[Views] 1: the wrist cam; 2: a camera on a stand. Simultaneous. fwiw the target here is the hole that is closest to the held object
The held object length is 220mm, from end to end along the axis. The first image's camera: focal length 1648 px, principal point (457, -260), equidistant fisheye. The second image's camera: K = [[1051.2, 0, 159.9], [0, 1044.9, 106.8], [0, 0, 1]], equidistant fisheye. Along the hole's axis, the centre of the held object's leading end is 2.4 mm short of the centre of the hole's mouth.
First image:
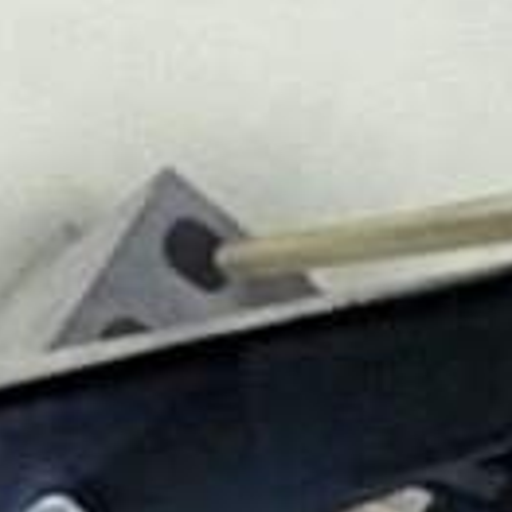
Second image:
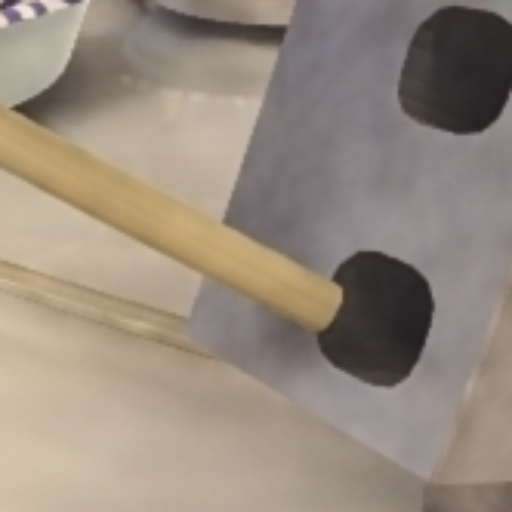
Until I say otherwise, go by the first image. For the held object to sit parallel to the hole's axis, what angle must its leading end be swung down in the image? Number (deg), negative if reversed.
18
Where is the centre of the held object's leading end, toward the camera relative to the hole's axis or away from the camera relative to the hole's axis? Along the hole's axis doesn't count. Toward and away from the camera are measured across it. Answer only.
Away
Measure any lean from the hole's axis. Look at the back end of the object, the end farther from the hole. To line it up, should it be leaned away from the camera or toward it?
Away
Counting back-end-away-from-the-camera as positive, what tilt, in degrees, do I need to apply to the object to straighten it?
7 degrees
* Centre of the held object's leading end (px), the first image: (229, 261)
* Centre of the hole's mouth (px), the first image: (199, 254)
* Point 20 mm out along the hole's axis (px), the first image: (278, 191)
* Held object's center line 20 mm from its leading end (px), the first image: (326, 247)
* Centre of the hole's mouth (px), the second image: (372, 319)
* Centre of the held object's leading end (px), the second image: (320, 305)
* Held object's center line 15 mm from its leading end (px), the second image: (168, 225)
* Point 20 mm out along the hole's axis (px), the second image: (181, 285)
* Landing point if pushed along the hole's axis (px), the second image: (340, 309)
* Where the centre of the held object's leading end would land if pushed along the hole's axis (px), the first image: (220, 268)
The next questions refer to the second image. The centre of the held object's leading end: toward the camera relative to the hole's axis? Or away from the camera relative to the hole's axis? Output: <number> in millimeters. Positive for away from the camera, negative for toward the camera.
3.6
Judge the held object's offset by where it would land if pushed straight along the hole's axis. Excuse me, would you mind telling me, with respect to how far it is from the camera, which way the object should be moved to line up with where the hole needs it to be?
Nearer the camera
